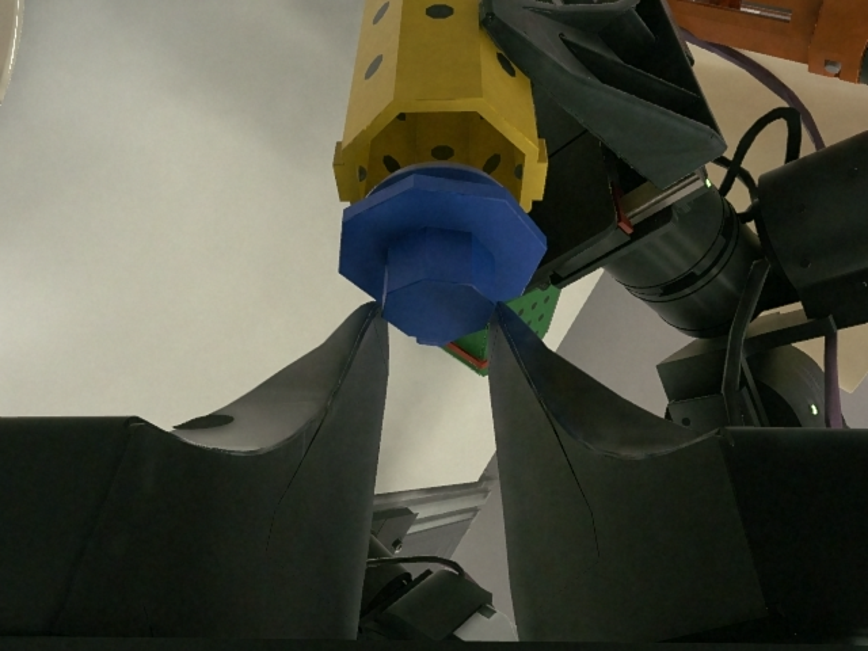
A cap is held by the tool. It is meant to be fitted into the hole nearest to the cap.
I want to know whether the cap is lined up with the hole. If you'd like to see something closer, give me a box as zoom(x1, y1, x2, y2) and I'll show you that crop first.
zoom(340, 70, 660, 390)
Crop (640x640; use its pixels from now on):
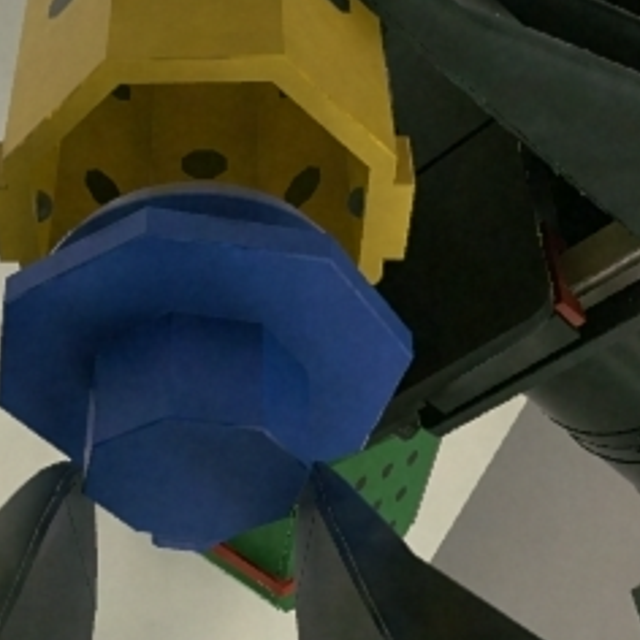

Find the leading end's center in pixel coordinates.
(199, 285)

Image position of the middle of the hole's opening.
(198, 226)

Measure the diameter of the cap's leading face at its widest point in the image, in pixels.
293 px

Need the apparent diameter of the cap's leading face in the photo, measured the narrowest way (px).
199 px

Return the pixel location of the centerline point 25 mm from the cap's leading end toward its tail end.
(195, 454)

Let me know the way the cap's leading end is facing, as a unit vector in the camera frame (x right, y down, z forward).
[0.02, -0.86, 0.52]

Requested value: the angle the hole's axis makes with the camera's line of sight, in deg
41 deg

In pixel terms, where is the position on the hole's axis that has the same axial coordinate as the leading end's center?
(198, 254)

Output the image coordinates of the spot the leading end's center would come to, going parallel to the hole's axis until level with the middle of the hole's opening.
(199, 257)

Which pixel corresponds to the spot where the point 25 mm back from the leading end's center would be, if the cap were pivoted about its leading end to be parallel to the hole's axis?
(196, 443)

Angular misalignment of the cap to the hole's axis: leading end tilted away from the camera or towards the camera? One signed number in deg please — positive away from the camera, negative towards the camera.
-5

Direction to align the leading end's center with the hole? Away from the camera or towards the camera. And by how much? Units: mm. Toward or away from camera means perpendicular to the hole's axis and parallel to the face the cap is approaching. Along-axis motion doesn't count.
Towards, 5.0 mm

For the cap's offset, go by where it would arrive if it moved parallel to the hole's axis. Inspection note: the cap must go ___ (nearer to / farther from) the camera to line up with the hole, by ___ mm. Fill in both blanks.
Nearer to, 5.0 mm
